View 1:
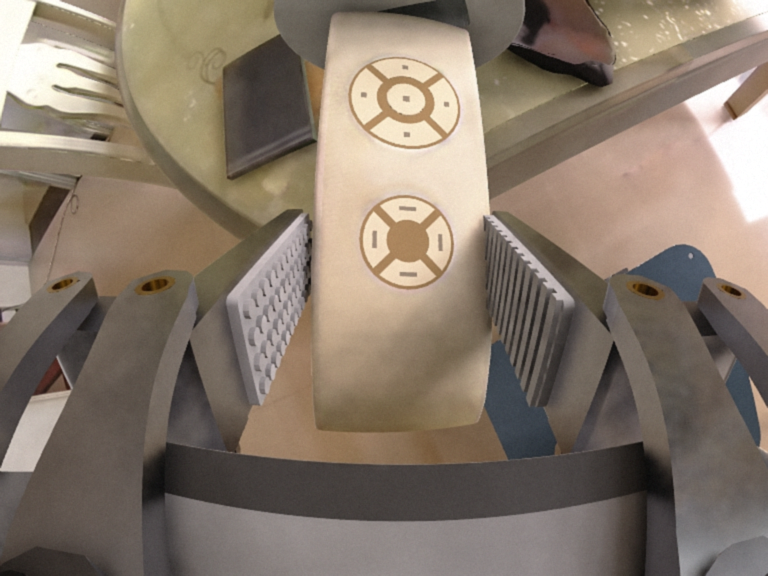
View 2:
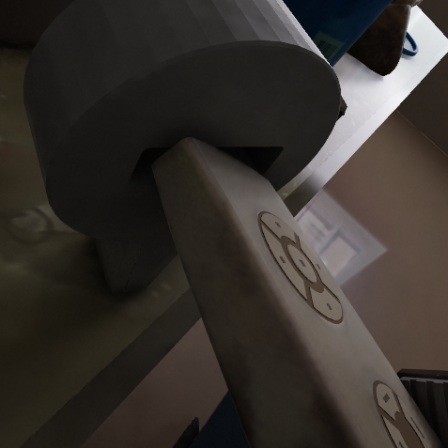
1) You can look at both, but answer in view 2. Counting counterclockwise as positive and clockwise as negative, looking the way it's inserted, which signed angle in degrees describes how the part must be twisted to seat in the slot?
28°
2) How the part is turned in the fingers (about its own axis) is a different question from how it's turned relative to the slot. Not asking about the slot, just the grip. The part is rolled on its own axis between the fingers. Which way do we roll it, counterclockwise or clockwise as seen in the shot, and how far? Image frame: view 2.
Counterclockwise, 10°
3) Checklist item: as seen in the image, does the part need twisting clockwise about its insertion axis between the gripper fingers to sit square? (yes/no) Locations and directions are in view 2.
No
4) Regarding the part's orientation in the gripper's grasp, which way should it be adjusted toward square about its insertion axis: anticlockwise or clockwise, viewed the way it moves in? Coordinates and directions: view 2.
Anticlockwise
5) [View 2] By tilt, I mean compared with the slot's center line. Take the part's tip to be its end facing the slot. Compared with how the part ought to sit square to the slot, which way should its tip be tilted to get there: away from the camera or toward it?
Toward it
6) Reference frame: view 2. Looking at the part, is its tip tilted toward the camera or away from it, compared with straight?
away
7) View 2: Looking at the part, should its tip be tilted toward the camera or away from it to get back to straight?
toward
